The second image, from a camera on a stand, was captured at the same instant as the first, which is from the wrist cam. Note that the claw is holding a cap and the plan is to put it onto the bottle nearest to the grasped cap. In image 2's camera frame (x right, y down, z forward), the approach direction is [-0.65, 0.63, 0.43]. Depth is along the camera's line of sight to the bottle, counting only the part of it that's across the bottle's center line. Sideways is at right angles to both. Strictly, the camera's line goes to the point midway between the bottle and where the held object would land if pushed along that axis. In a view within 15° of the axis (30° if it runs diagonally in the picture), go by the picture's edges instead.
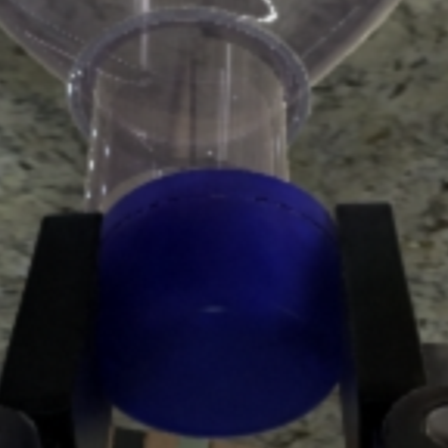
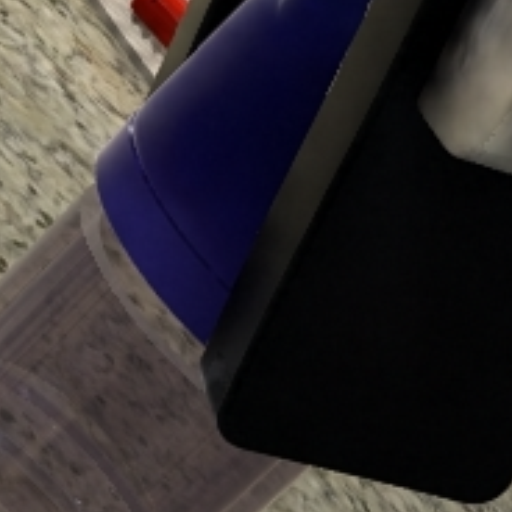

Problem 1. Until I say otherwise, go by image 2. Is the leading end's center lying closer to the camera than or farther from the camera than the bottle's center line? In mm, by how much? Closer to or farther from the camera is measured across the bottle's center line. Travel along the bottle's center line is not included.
farther, 5 mm
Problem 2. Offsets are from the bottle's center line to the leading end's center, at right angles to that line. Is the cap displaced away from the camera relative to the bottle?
Yes
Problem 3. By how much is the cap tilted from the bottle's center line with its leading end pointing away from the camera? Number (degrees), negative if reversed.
0
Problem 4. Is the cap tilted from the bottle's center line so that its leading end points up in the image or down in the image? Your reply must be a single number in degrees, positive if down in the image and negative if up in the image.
1
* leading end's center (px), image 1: [217, 247]
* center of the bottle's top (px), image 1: [186, 224]
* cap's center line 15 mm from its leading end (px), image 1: [218, 349]
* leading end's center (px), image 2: [251, 293]
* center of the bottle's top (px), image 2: [214, 314]
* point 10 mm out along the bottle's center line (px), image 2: [313, 218]
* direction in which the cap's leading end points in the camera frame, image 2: [-0.64, 0.64, 0.43]
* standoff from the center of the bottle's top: 1 mm
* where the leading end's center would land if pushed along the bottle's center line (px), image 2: [237, 307]
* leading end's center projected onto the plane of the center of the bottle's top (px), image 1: [217, 237]
